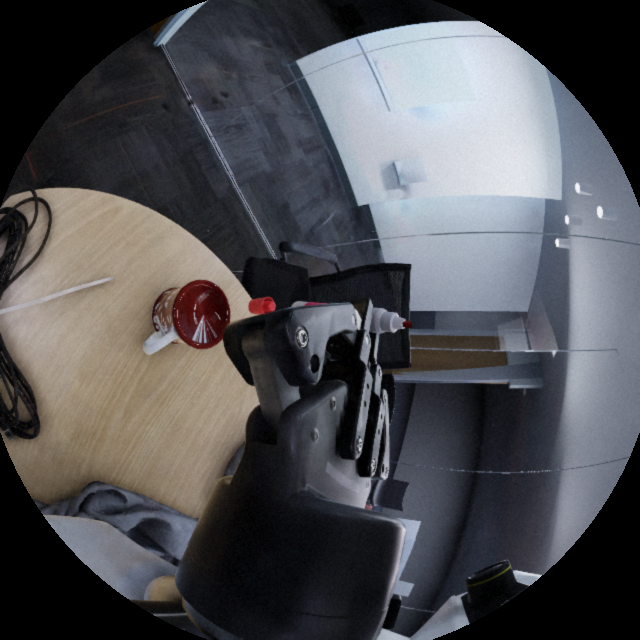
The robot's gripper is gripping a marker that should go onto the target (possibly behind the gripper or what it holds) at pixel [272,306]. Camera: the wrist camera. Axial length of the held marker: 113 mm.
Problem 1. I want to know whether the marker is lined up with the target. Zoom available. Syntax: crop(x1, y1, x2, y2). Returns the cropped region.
crop(240, 280, 340, 380)
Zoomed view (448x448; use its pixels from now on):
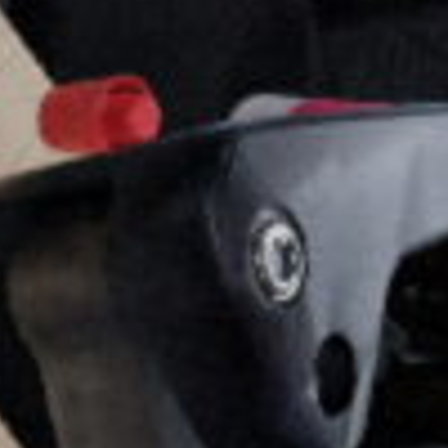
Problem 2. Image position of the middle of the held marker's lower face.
(257, 139)
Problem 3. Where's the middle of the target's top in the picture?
(146, 116)
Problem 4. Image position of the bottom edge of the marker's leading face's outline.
(257, 182)
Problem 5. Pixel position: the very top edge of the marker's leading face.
(258, 95)
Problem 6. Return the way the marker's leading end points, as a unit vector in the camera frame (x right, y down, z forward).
[-0.68, -0.10, 0.72]
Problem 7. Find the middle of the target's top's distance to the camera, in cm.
22.8 cm
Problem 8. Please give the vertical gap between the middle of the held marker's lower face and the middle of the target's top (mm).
25.5
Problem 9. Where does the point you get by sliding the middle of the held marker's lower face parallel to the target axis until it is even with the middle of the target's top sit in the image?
(165, 142)
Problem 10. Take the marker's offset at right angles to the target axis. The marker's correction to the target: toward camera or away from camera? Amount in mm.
Toward camera, 5.7 mm.
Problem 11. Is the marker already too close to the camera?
No
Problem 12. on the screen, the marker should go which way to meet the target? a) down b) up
b
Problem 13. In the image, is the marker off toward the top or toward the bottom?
Bottom
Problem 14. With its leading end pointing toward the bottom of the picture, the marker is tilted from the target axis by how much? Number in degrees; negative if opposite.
-5
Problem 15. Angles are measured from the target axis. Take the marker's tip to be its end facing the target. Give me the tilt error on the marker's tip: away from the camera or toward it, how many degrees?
Away from the camera, 16°
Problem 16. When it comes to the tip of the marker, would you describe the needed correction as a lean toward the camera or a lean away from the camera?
Toward
